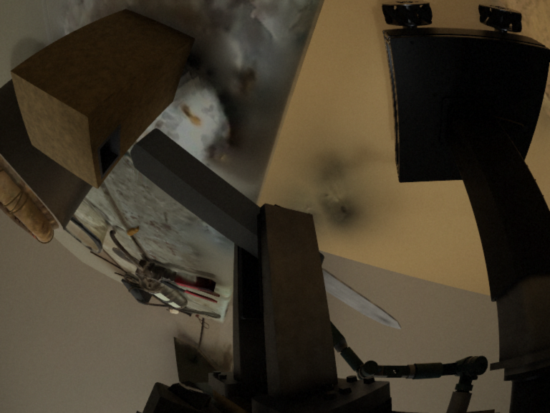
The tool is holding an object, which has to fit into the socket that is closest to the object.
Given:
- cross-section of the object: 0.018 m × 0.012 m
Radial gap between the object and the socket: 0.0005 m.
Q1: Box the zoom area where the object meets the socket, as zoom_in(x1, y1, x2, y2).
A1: zoom_in(80, 60, 280, 260)
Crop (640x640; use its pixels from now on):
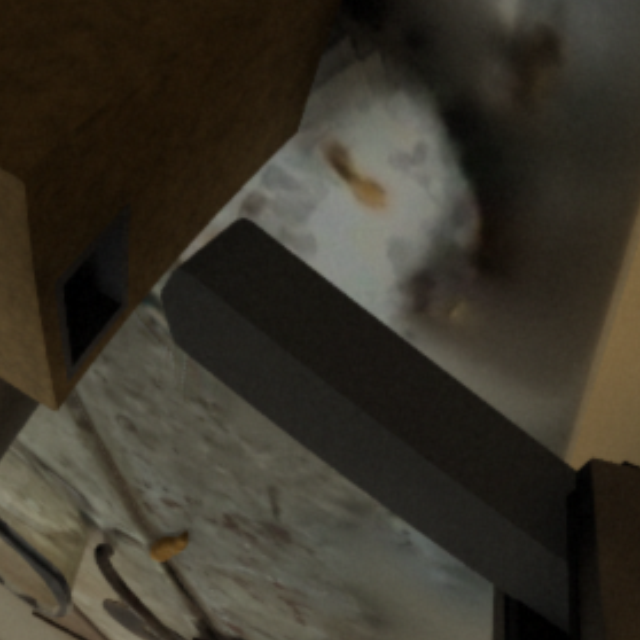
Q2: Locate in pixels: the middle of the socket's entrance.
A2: [95, 295]
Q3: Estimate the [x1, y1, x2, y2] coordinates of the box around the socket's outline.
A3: [63, 220, 123, 366]
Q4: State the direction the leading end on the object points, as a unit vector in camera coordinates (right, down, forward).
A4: [-0.78, -0.59, -0.20]
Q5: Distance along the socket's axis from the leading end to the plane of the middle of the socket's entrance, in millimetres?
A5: 10.6 mm
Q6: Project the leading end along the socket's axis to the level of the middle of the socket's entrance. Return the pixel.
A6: [131, 234]
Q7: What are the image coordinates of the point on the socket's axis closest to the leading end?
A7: [154, 330]
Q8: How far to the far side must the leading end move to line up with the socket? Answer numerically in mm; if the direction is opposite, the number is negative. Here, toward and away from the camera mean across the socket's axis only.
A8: -0.9
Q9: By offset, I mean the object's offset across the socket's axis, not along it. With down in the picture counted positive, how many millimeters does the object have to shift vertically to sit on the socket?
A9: 9.7 mm
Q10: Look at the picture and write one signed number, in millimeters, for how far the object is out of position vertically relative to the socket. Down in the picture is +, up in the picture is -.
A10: -9.7 mm
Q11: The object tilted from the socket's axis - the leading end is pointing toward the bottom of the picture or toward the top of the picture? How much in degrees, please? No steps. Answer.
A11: Up, 8°
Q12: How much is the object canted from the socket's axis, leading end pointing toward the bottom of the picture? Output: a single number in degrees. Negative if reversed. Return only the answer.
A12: -8
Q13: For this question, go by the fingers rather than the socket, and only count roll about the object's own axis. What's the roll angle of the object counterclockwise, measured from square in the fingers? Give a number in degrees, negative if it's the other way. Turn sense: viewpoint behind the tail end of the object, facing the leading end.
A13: 2
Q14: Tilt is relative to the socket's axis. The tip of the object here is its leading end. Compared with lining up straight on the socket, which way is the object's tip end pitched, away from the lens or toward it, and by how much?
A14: Away from the lens, 5°
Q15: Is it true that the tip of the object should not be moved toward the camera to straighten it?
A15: No
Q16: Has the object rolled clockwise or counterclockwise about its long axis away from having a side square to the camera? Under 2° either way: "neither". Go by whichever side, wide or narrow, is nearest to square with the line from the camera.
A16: Clockwise
